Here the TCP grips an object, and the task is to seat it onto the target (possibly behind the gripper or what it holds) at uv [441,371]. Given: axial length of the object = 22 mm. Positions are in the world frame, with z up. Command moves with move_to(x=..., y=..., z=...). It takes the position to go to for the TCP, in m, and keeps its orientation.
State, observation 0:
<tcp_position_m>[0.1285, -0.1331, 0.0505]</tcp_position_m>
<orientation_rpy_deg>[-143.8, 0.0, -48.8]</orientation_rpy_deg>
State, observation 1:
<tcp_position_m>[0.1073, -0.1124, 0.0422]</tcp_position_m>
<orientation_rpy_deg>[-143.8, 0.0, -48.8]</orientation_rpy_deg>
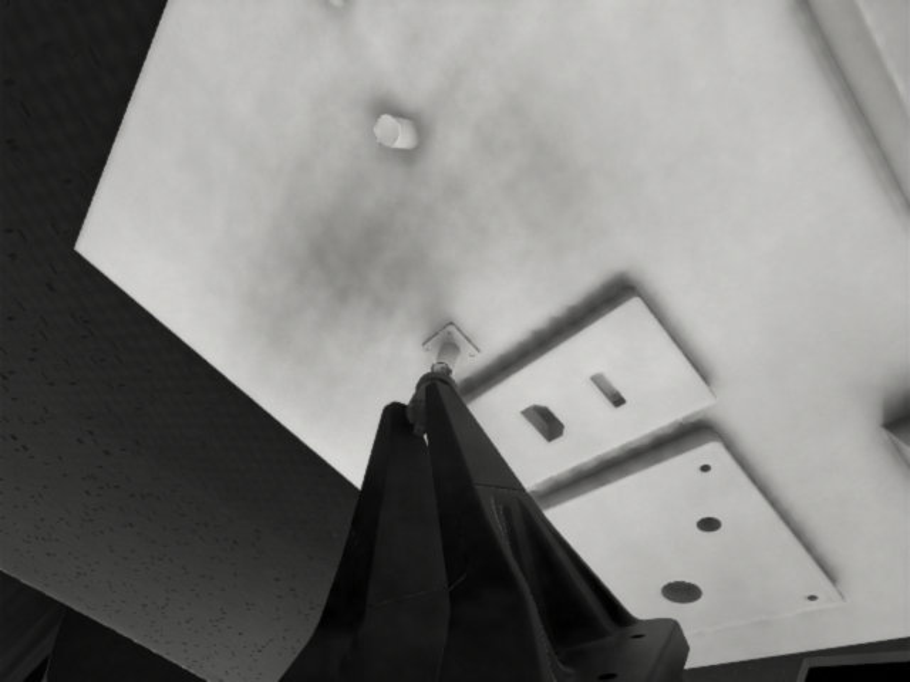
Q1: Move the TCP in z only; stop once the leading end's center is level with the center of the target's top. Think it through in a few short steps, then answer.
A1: Now at [0.1073, -0.1124, 0.0422]
Move by [0.0000, 0.0000, -0.0083]
x: 0.1073 + 0.0000 = 0.1073
y: -0.1124 + 0.0000 = -0.1124
z: 0.0422 - 0.0083 = 0.0339
So: move_to(x=0.1073, y=-0.1124, z=0.0339)

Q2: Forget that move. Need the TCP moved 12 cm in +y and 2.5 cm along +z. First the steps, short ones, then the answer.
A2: Now at [0.1073, -0.1124, 0.0422]
Move by [0.0000, 0.1200, 0.0250]
x: 0.1073 + 0.0000 = 0.1073
y: -0.1124 + 0.1200 = 0.0076
z: 0.0422 + 0.0250 = 0.0672
So: move_to(x=0.1073, y=0.0076, z=0.0672)

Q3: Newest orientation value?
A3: [-143.8, 0.0, -48.8]
